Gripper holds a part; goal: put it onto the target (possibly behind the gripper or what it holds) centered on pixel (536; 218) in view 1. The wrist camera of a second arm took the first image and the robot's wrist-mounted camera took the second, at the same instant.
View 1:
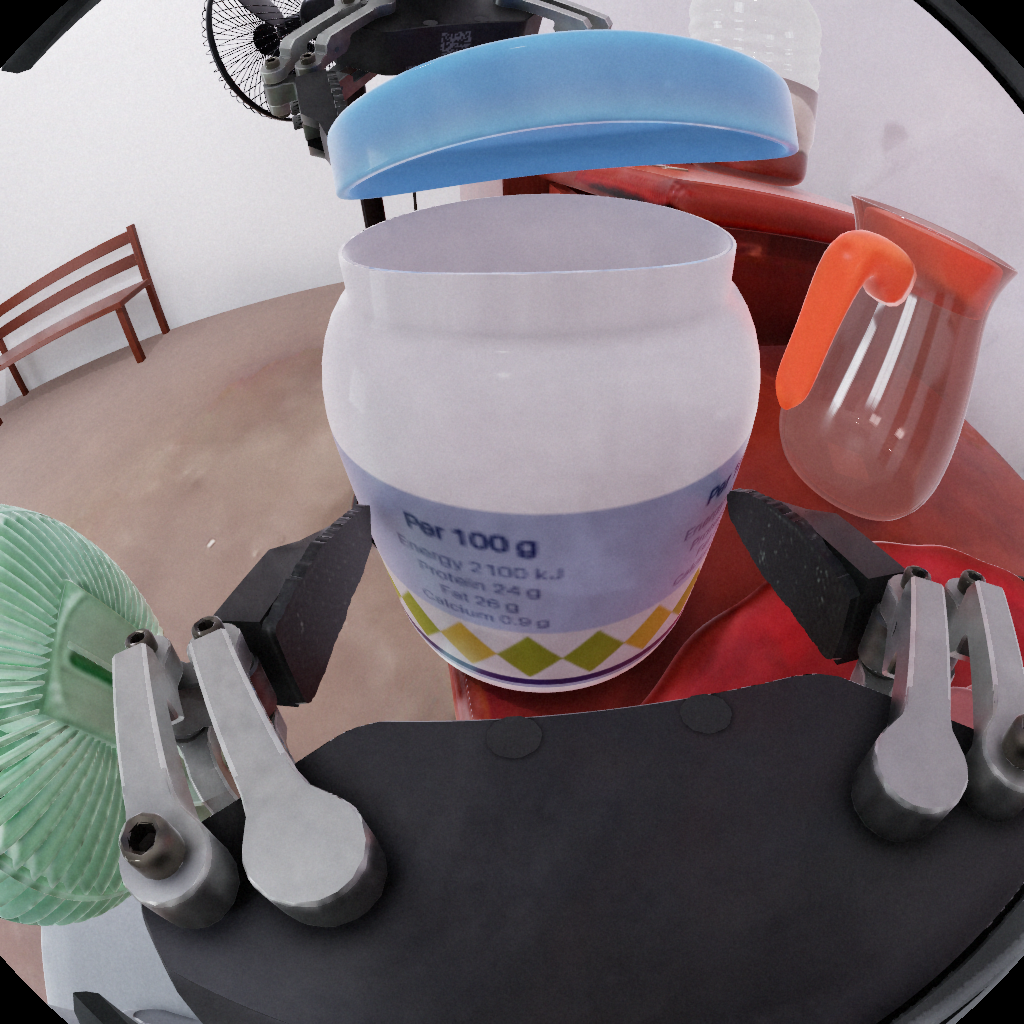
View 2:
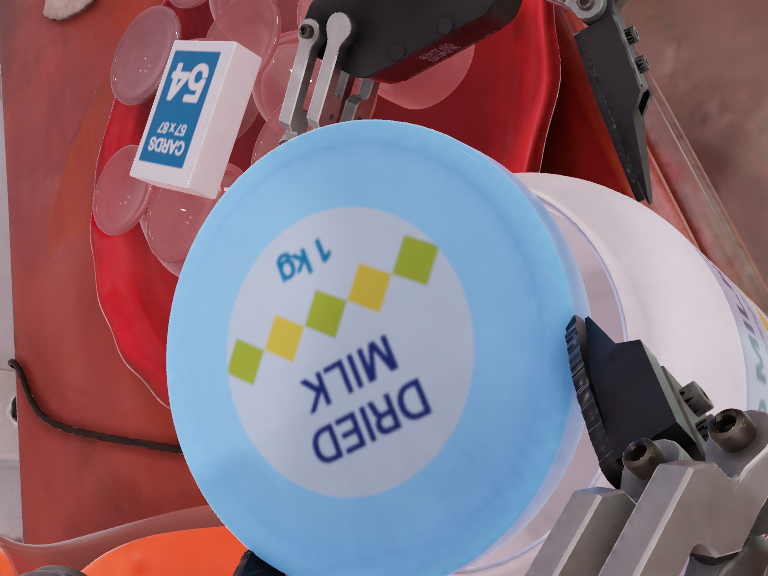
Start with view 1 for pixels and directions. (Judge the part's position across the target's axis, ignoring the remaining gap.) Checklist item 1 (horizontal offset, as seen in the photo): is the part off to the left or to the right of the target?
Right
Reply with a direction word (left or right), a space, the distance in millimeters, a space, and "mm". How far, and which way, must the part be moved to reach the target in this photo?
left 9 mm
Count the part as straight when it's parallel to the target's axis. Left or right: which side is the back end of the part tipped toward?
Left
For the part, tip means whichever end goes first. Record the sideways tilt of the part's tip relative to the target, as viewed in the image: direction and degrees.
Right, 6.4°
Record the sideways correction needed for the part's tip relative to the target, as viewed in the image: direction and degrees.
Left, 6.4°
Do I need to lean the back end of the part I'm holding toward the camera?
Yes.
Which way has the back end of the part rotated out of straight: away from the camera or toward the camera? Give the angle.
Away from the camera, 9.2°
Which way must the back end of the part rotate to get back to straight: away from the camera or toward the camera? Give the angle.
Toward the camera, 9.2°
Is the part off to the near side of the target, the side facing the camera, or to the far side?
near
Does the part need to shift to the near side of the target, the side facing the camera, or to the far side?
far
